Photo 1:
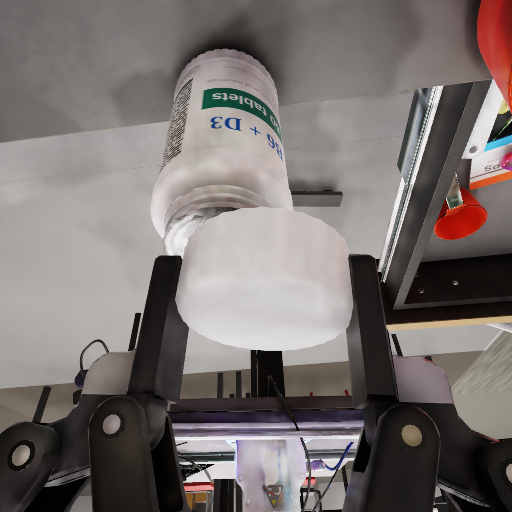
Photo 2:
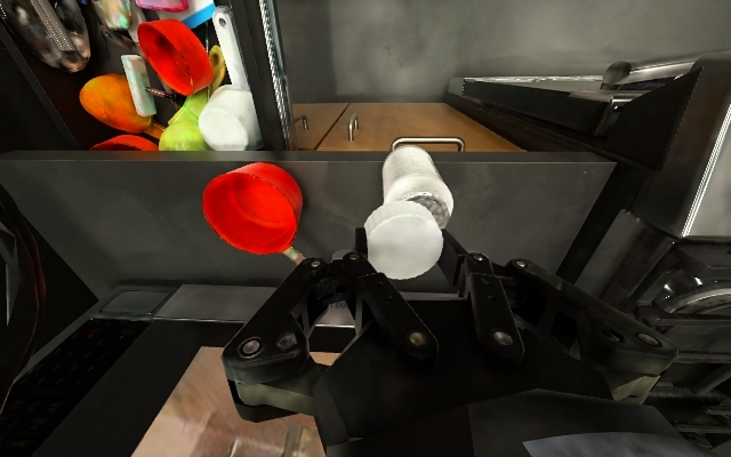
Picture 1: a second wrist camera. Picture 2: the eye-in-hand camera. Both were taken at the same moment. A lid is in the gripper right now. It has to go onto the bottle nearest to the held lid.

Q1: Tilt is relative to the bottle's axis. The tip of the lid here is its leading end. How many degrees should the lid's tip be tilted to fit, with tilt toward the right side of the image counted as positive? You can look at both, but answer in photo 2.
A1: 6°
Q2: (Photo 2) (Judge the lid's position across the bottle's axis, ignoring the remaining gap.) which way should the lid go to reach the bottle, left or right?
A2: right
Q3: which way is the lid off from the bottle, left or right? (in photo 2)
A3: left
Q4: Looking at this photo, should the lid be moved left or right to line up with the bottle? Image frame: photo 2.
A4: It should be moved right.
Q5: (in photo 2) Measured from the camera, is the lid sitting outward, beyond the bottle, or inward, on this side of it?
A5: Outward
